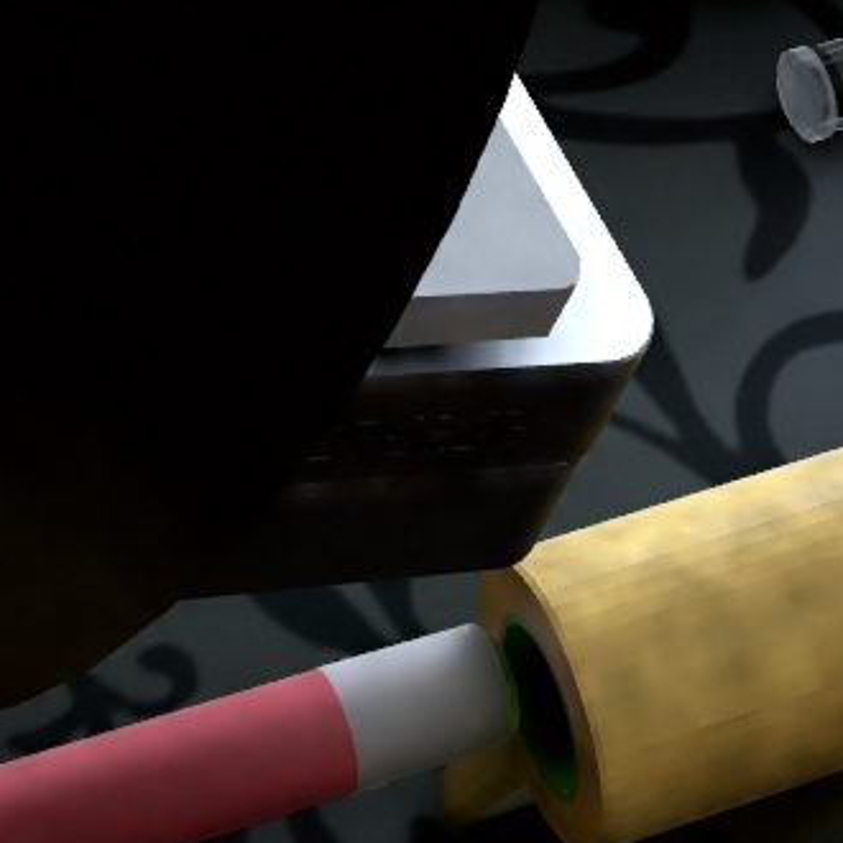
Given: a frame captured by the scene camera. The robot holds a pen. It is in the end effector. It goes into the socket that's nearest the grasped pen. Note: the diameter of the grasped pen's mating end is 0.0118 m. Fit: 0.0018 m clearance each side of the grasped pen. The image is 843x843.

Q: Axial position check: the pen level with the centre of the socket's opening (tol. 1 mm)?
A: yes
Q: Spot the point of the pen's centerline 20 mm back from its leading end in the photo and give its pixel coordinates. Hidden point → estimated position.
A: [290, 744]
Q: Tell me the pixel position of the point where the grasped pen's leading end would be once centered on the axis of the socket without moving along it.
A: [535, 708]
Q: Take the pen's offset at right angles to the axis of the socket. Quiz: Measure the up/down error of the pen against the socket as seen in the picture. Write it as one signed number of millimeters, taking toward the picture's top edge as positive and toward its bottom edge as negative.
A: +3 mm
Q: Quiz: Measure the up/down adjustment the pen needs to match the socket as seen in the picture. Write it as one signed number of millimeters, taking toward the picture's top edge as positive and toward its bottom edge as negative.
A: -3 mm
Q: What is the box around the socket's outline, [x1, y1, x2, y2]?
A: [504, 622, 574, 791]
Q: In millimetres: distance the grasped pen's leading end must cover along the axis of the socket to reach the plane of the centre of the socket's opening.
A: 0 mm
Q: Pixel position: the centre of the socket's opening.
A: [538, 707]
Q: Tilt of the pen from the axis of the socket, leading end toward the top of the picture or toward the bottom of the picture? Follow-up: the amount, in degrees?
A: 1° down
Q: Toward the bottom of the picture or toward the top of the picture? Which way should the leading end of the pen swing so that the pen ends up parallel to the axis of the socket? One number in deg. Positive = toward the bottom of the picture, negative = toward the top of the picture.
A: -1
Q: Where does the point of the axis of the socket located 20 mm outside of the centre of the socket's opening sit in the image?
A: [326, 776]
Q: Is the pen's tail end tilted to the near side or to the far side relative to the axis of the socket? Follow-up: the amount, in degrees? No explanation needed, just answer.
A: 2° to the near side
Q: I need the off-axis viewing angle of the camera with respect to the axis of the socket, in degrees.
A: 74
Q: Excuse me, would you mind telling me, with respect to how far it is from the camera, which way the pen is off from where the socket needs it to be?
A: Too far from the camera
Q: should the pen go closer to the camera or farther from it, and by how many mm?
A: closer to the camera, 9 mm
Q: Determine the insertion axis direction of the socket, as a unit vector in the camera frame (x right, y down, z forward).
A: [0.90, -0.28, 0.32]
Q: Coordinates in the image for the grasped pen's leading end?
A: [498, 679]
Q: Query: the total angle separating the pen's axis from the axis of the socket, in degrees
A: 2
